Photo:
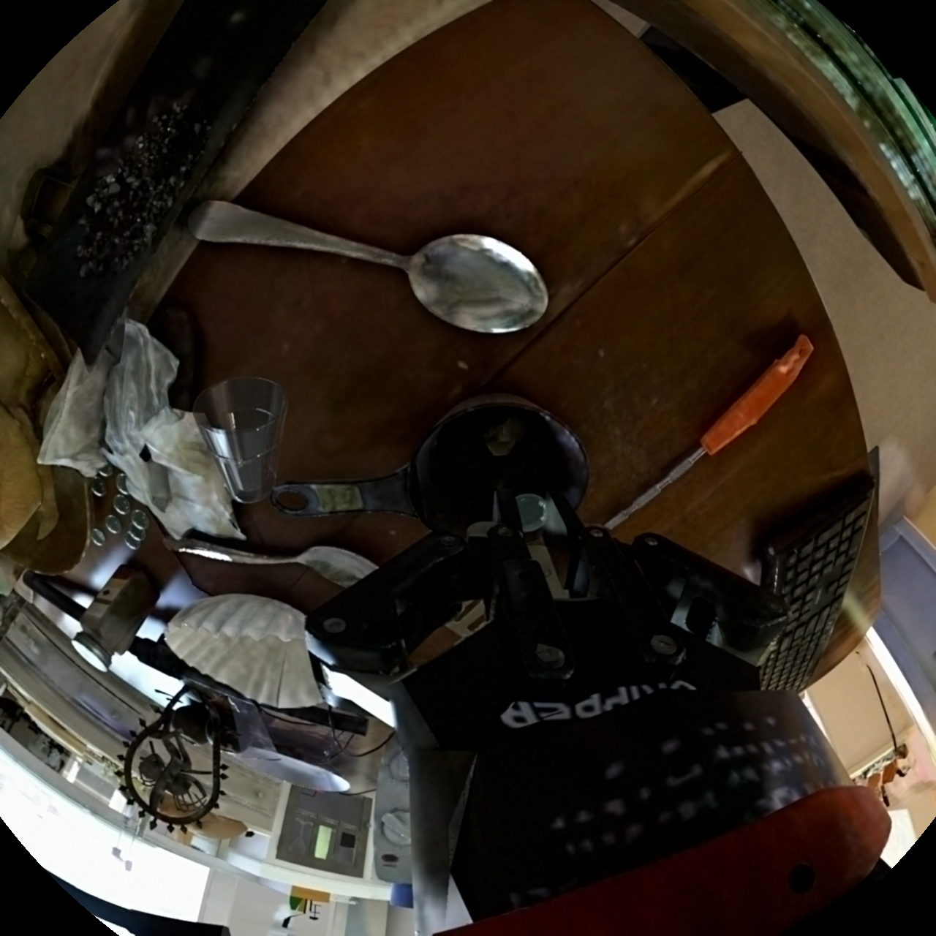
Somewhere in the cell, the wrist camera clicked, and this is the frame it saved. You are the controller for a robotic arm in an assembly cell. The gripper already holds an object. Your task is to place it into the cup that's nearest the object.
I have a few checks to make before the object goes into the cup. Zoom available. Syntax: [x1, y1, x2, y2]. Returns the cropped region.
[360, 340, 730, 710]
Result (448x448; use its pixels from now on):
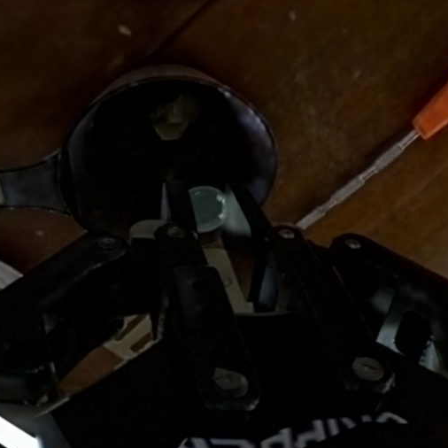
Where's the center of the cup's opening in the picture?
[169, 177]
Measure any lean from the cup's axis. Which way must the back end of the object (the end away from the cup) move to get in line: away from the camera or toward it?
Toward it
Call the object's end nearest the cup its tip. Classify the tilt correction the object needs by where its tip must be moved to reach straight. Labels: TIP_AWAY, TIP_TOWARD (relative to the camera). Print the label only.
TIP_AWAY
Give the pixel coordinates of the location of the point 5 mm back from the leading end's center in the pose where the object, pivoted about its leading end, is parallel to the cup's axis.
[202, 211]
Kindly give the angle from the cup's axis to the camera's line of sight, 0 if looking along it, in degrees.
33 degrees
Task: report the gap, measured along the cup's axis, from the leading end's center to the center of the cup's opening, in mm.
21.6 mm
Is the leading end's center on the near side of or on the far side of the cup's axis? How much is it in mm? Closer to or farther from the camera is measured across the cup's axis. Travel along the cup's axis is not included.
near side, 1.3 mm
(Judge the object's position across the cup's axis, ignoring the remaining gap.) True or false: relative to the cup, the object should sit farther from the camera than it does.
True
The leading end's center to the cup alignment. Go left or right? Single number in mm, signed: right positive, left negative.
-10.5
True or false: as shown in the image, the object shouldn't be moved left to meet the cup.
False
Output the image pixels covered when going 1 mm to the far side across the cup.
2.1
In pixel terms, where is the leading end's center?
[201, 203]
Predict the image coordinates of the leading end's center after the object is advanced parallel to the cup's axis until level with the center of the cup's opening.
[195, 171]
